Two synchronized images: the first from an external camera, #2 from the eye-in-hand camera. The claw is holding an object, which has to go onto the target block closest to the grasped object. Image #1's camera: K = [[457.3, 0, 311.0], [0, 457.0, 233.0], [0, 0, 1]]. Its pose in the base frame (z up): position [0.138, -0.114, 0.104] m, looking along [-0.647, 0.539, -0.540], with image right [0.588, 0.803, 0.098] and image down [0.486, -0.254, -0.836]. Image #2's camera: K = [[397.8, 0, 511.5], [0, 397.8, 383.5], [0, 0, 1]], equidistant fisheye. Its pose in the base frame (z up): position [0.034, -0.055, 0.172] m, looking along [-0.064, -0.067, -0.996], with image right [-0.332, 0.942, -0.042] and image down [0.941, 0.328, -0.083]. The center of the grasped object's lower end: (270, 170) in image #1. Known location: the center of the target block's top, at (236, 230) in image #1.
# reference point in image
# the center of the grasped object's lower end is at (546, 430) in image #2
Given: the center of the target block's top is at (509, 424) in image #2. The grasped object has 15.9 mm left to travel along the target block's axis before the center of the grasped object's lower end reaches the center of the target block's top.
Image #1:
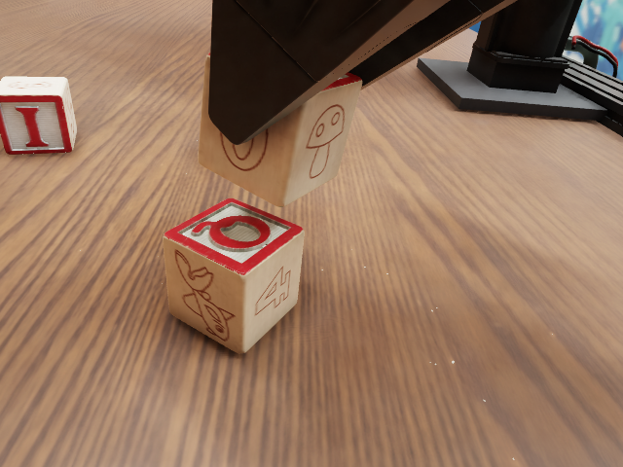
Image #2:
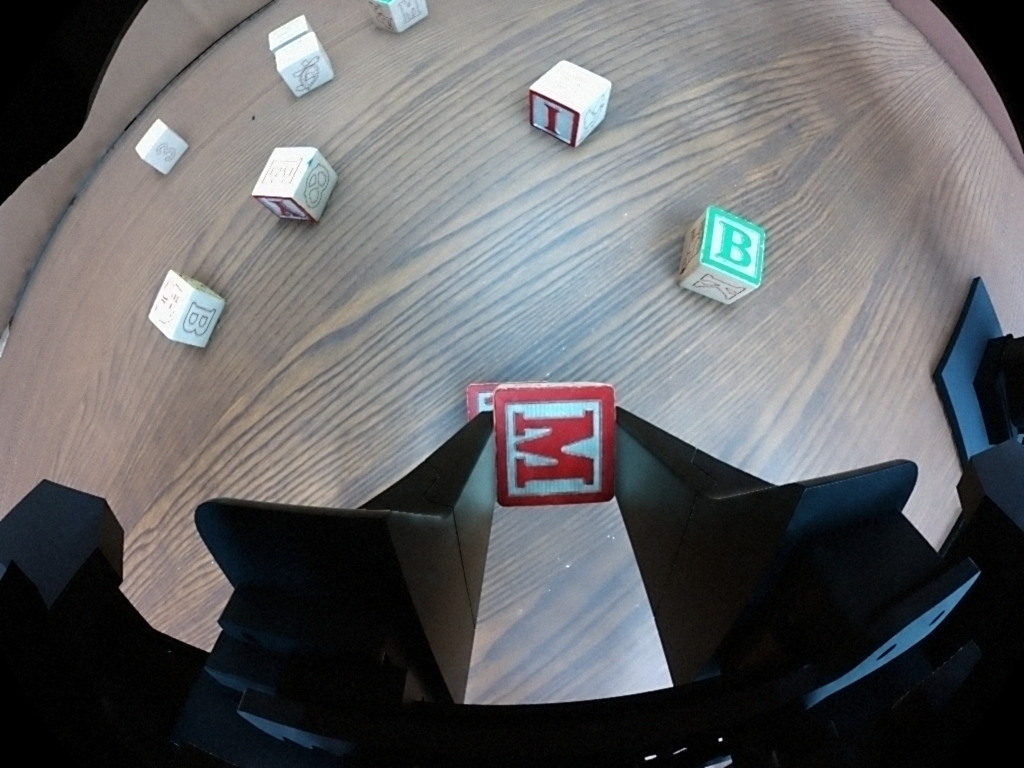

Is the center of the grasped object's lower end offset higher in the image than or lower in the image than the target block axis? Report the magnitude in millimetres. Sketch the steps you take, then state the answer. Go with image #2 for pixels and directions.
Leading end at (546, 430), target block at (509, 424)
Gap along the axis ≈ 15.9 mm
Pushed straight on, it lands at (544, 428)
Its miss has a component of 4.7 px down in the image
Scale that way ≈ 2.8 px/mm
Offset = 4.7 / 2.8 = 1.7 mm
So: 1.7 mm lower
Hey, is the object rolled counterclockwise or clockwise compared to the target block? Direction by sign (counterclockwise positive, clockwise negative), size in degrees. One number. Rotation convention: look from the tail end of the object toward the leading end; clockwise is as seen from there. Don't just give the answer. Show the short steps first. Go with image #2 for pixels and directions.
Across its leading end, its midline runs from (498, 431) to (592, 428)
Matched to the target block, that would run from (498, 432) to (592, 427)
So it's rolled about 1° clockwise
So: -1
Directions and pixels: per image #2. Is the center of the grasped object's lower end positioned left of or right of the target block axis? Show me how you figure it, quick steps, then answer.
Leading end at (546, 430), target block at (509, 424)
Gap along the axis ≈ 15.9 mm
Pushed straight on, it lands at (544, 428)
Its miss has a component of 34.7 px right
Scale that way ≈ 2.8 px/mm
Offset = 34.7 / 2.8 = 12.4 mm
So: Right
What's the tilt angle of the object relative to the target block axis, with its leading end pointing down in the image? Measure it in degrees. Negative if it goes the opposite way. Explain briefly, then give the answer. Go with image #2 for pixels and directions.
Leading end at (546, 430)
20 mm back along its center line: (552, 440)
If it were straight, that would be at (549, 432)
The difference has a component of 8.2 px down in the image
At about 3.73 px/mm, that's 8.2 / 3.73 = 2.2 mm
Its tail end leans asin(2.2 / 20) = 6° that way, so its leading end points up in the image
So: -6
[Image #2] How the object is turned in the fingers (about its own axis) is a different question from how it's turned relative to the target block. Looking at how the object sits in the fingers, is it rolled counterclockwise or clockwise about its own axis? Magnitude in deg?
0 deg
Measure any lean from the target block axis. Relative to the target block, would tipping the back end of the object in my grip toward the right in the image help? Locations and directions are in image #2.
No
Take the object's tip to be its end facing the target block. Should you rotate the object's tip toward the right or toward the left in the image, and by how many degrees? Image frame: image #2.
Toward the right, 2°
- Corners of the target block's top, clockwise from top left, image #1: (159, 234), (230, 195), (307, 227), (244, 276)
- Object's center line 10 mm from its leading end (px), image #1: (275, 138)
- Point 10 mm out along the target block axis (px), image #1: (236, 200)
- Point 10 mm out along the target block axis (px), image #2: (508, 424)
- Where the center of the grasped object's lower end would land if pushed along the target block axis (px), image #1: (267, 216)
